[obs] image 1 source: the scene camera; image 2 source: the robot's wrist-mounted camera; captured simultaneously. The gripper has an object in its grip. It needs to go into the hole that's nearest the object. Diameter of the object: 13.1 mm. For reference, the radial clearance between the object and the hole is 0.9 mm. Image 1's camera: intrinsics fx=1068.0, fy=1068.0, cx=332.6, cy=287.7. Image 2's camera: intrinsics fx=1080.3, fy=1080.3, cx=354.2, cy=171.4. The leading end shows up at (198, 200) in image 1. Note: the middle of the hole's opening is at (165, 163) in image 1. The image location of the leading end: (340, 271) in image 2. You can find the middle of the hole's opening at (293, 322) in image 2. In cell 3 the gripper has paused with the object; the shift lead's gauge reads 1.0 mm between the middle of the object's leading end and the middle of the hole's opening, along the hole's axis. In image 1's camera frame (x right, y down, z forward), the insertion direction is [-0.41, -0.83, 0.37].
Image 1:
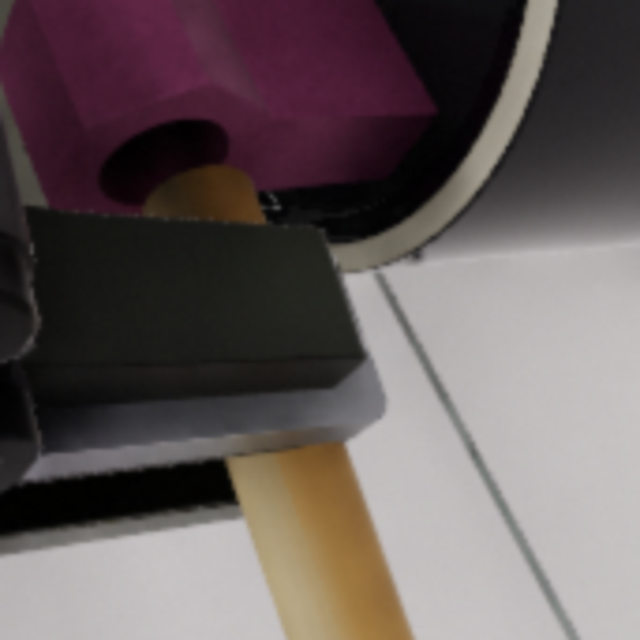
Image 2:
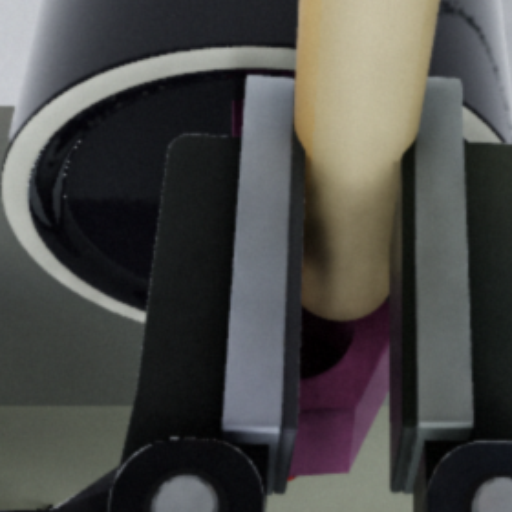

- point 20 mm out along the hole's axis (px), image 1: (235, 319)
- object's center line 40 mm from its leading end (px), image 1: (311, 525)
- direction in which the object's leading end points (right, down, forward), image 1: [-0.33, -0.84, 0.42]
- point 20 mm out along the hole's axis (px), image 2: (293, 231)
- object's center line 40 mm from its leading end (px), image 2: (360, 81)
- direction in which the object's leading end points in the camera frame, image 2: [-0.06, 0.52, 0.86]
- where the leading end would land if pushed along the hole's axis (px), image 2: (340, 275)
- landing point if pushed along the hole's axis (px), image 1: (195, 193)
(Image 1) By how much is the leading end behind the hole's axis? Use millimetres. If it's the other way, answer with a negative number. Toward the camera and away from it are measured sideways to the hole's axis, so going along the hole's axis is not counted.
8.6
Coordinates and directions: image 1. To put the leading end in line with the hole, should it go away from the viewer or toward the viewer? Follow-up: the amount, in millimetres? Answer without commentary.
toward, 8.6 mm
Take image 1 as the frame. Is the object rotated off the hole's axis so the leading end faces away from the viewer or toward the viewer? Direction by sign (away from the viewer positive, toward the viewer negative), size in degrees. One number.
3.0
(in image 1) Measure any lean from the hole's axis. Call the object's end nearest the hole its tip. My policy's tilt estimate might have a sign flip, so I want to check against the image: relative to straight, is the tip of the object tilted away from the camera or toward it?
The tip is tilted away from the camera.
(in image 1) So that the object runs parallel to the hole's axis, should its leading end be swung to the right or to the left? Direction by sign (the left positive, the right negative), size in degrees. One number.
4.5
